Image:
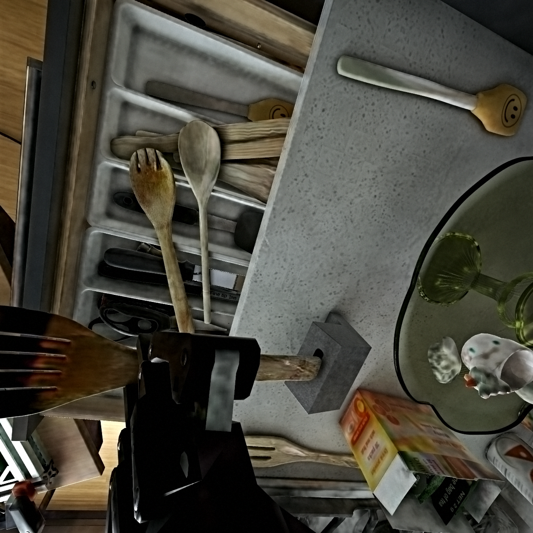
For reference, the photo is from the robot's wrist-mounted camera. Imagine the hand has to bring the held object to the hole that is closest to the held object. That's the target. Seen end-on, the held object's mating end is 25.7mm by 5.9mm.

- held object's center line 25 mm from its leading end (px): (301, 368)
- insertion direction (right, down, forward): [0.79, 0.21, 0.58]
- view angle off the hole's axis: 42.2 degrees
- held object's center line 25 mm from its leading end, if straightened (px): (301, 368)

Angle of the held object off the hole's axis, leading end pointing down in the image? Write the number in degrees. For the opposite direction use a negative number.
0.8

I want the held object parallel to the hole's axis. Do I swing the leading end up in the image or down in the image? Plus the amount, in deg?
0.8 degrees up

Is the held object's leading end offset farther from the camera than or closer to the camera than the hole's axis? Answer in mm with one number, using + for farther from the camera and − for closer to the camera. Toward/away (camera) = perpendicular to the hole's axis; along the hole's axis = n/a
-6.4

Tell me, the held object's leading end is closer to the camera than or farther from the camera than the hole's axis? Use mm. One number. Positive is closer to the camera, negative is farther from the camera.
6.4

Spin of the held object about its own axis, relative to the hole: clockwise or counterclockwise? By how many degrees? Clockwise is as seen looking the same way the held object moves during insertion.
7.1 degrees counterclockwise

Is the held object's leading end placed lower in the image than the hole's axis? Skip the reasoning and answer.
yes
